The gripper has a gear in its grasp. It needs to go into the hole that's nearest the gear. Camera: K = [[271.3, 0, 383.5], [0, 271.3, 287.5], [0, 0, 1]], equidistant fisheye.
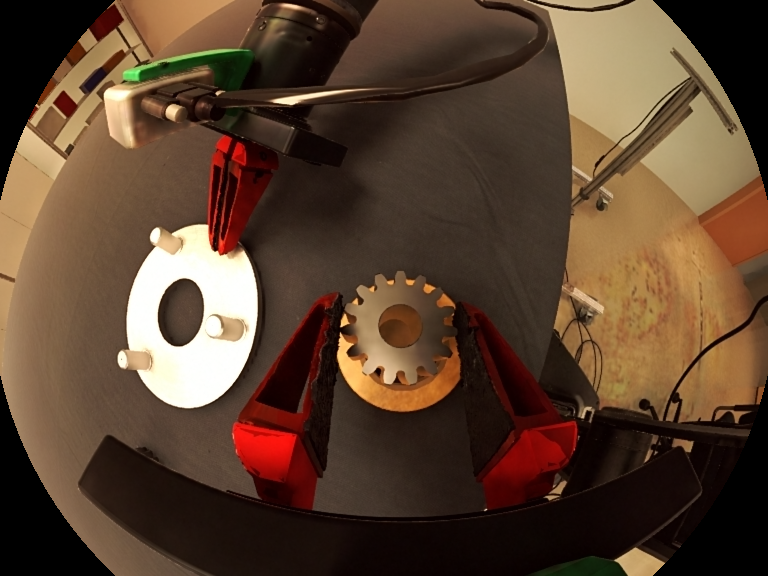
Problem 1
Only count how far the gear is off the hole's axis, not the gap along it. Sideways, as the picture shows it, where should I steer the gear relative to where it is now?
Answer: Further right
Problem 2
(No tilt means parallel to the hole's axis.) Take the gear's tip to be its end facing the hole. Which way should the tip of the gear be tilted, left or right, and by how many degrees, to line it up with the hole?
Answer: Right, 4 degrees
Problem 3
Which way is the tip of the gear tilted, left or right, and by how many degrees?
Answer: Left, 4 degrees
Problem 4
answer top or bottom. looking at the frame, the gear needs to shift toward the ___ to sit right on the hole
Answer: bottom
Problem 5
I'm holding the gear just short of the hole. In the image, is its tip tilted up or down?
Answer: Down
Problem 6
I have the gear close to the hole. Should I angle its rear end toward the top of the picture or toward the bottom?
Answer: Bottom
